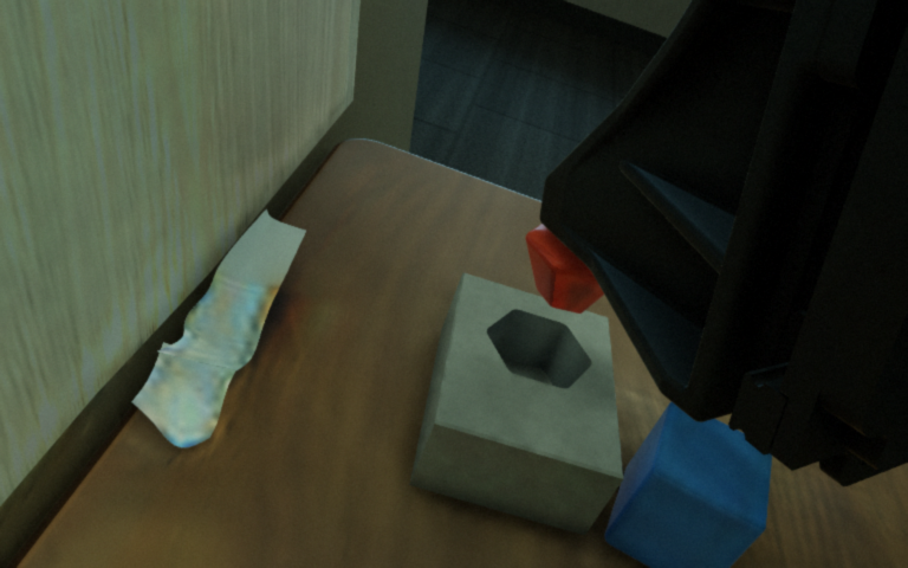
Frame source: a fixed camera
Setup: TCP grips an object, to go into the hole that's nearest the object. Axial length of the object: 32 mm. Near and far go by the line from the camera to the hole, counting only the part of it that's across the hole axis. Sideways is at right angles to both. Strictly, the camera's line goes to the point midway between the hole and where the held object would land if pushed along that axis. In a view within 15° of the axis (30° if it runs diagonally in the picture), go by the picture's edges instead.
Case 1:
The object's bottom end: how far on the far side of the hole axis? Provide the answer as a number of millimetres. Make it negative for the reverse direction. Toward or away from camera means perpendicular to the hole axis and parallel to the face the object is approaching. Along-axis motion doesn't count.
-2.5
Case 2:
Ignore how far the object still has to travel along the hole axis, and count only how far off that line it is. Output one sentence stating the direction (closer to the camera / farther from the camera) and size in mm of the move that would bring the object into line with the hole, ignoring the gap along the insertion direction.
Move it 2.5 mm farther from the camera.
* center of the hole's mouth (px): (539, 346)
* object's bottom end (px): (564, 296)
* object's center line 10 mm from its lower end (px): (576, 264)
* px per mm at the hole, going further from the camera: 2.2
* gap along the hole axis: 20.5 mm
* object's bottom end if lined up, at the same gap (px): (566, 291)
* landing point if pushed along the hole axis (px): (537, 351)
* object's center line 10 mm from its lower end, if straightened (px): (579, 266)
